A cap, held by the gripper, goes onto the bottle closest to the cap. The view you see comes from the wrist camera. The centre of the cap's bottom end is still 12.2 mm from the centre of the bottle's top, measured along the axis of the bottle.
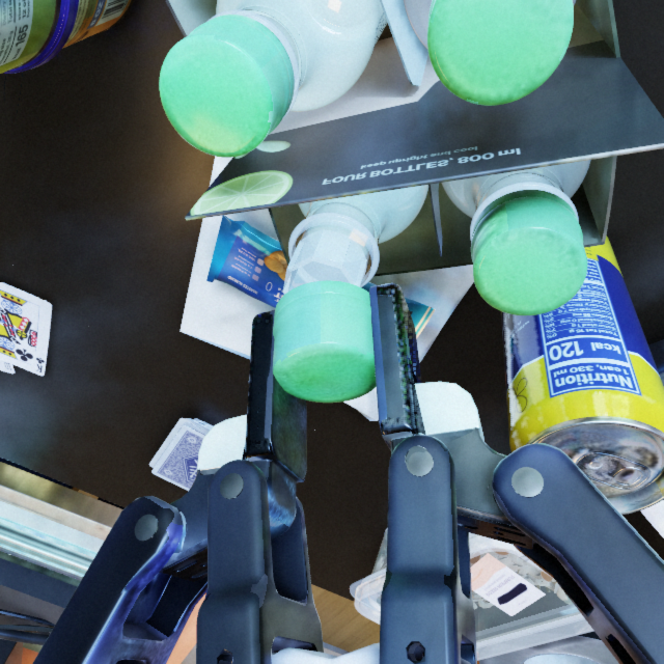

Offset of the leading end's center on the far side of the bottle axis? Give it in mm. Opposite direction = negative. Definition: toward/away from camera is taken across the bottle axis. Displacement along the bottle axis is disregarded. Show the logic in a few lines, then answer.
Leading end at (328, 315), bottle at (320, 290)
Gap along the axis ≈ 12.2 mm
Pushed straight on, it lands at (337, 287)
Its miss has a component of 8.6 px nearer to the camera
Scale that way ≈ 3.08 px/mm
Offset = 8.6 / 3.08 = 2.8 mm
Answer: -2.8
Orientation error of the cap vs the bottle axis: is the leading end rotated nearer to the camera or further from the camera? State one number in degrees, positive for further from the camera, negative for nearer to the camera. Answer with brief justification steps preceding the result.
Leading end at (328, 315)
10 mm back along its center line: (328, 349)
If it were straight, that would be at (319, 342)
The difference has a component of 5.5 px further from the camera
At about 3.2 px/mm, that's 5.5 / 3.2 = 1.7 mm
Its tail end leans asin(1.7 / 10) = 10° that way, so its leading end points nearer to the camera
Answer: -10
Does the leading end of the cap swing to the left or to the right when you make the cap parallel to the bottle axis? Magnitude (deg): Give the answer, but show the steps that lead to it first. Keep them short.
Leading end at (328, 315)
10 mm back along its center line: (328, 349)
If it were straight, that would be at (319, 342)
The difference has a component of 10.7 px to the right
At about 4.36 px/mm, that's 10.7 / 4.36 = 2.5 mm
Its tail end leans asin(2.5 / 10) = 14° that way, so its leading end points to the left
Answer: 14° right
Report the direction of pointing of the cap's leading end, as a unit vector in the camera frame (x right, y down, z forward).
[-0.01, -0.80, 0.60]
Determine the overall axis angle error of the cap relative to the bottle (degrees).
17
